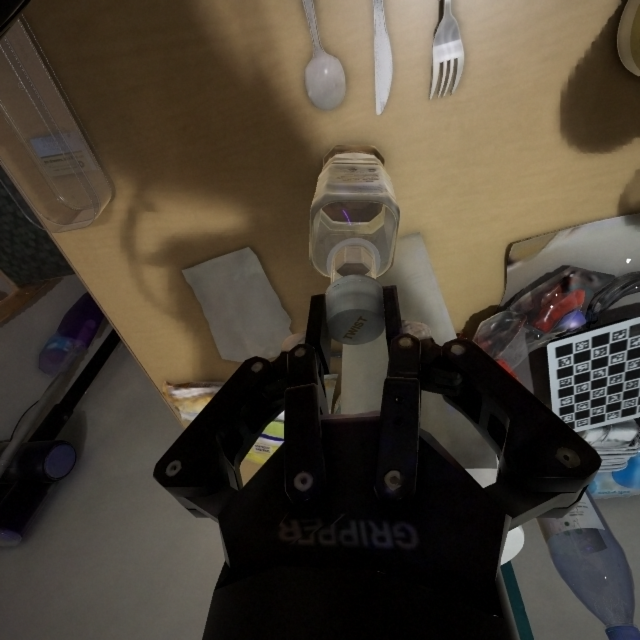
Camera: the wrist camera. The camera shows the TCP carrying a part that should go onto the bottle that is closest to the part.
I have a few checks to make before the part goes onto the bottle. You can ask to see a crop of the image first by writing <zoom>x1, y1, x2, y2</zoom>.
<zoom>300, 220, 400, 320</zoom>
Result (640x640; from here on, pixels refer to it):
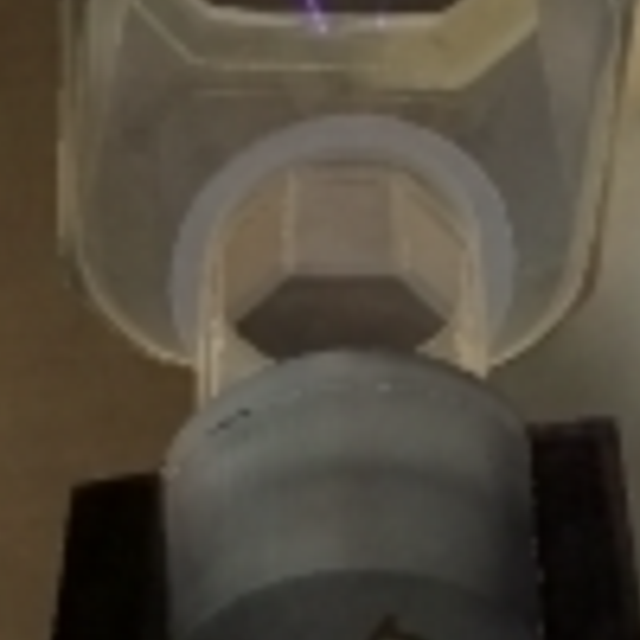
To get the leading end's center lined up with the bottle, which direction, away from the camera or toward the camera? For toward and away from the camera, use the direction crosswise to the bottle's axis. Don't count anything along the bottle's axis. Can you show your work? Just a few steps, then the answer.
Leading end at [347, 488], bottle at [340, 392]
Gap along the axis ≈ 11.6 mm
Pushed straight on, it lands at [347, 416]
Its miss has a component of 23.6 px away from the camera
Scale that way ≈ 10.01 px/mm
Offset = 23.6 / 10.01 = 2.4 mm
Final answer: Toward
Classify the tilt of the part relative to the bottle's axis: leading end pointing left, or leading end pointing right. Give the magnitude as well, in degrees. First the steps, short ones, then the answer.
Leading end at [347, 488]
10 mm back along its center line: [351, 579]
If it were straight, that would be at [347, 557]
The difference has a component of 3.2 px right
At about 12.64 px/mm, that's 3.2 / 12.64 = 0.3 mm
Its back end leans asin(0.3 / 10) = 2° that way, so its leading end points left
Final answer: Left, 2°
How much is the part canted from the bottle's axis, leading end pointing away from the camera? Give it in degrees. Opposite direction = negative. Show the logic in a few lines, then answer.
Leading end at [347, 488]
10 mm back along its center line: [351, 579]
If it were straight, that would be at [347, 557]
The difference has a component of 24.4 px away from the camera
At about 10.34 px/mm, that's 24.4 / 10.34 = 2.4 mm
Its back end leans asin(2.4 / 10) = 14° that way, so its leading end points toward the camera
Final answer: -14
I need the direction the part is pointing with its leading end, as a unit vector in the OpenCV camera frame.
[0.03, -0.77, 0.64]
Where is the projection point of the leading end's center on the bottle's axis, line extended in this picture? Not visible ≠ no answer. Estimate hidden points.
[341, 464]
